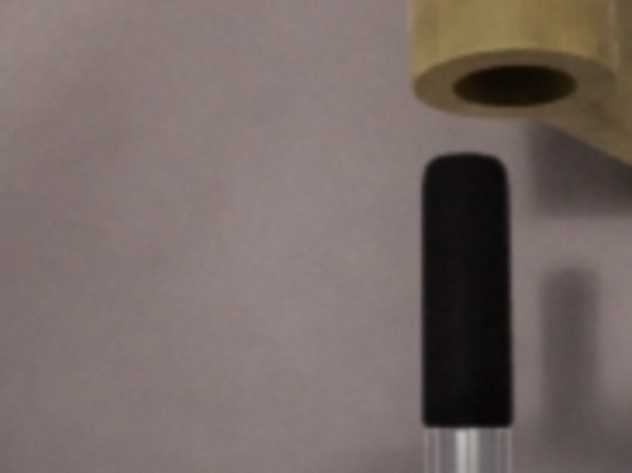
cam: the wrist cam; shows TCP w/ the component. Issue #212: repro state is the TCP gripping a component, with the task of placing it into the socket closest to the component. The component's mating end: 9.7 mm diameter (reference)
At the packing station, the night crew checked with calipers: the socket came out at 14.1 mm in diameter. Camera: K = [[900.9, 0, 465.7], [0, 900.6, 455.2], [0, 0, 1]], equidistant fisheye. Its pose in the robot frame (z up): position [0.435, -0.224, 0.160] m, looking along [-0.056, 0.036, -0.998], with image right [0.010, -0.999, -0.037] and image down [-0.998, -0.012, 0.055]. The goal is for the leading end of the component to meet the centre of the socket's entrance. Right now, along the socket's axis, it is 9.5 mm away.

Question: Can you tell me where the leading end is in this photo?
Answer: [465, 162]
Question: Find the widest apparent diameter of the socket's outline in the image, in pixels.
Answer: 125 px
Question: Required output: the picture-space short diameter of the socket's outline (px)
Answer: 42 px
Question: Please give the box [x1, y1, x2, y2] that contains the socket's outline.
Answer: [452, 64, 577, 107]
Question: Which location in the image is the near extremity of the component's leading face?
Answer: [463, 150]
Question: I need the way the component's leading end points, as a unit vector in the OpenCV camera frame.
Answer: [-0.01, -1.00, -0.06]
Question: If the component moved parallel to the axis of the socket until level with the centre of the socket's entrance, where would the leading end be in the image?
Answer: [462, 80]
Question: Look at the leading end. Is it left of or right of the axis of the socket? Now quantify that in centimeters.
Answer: left, 0.6 cm
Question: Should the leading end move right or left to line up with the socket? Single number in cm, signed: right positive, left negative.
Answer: 0.6
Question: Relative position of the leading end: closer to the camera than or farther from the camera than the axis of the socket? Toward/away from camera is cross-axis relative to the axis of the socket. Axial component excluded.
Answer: closer
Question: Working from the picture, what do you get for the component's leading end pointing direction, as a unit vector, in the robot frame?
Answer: [1.00, 0.02, 0.00]
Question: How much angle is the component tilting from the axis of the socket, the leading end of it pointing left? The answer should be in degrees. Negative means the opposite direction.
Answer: -1
